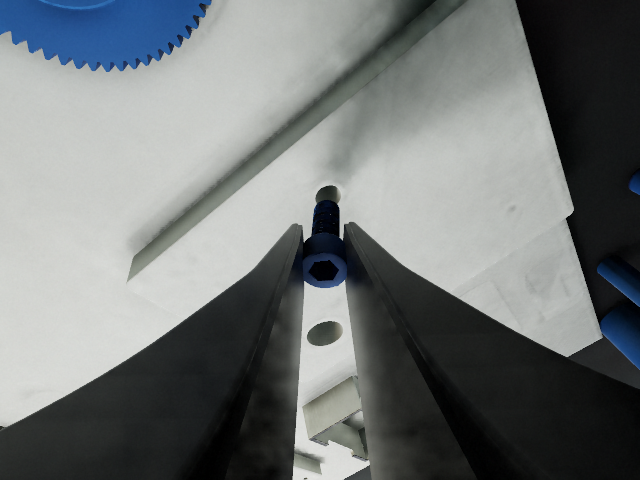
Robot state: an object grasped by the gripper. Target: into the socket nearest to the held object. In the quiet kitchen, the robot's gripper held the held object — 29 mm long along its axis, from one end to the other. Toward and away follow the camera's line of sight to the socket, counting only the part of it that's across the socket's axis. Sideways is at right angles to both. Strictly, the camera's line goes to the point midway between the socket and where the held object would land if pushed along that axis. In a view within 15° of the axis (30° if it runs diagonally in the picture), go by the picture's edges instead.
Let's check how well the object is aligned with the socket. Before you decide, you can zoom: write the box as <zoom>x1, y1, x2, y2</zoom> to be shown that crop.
<zoom>270, 170, 390, 290</zoom>
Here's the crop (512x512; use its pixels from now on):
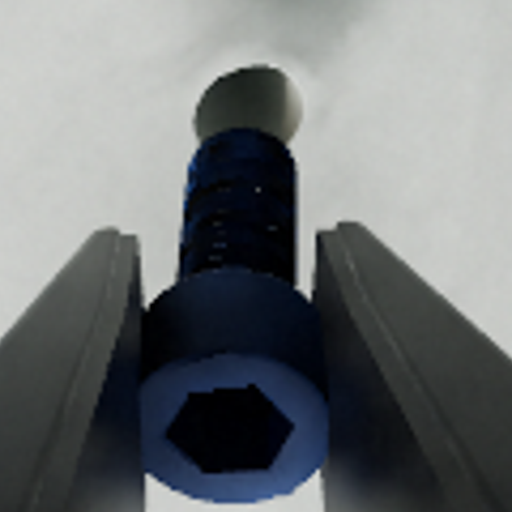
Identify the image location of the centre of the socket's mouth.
[249, 116]
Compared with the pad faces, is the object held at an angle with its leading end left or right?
Right
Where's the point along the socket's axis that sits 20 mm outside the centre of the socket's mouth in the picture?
[318, 261]
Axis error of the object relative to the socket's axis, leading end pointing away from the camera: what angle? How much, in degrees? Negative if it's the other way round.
+6.1
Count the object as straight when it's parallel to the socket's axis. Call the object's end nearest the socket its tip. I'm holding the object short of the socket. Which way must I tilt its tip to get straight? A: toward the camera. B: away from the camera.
A
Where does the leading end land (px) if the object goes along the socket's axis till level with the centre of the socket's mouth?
[210, 100]
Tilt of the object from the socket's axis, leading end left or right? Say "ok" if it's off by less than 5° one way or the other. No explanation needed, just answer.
Right
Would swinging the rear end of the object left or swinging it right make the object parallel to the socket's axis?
Right
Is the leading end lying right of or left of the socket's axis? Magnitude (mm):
2.3 mm left
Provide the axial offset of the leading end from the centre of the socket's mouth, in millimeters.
10.5
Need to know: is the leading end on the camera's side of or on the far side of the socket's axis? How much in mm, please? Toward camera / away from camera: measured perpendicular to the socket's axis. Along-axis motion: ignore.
2.9 mm to the camera's side
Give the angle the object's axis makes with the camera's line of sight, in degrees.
32.8
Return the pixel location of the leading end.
[242, 171]
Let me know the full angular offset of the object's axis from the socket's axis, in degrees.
15.3
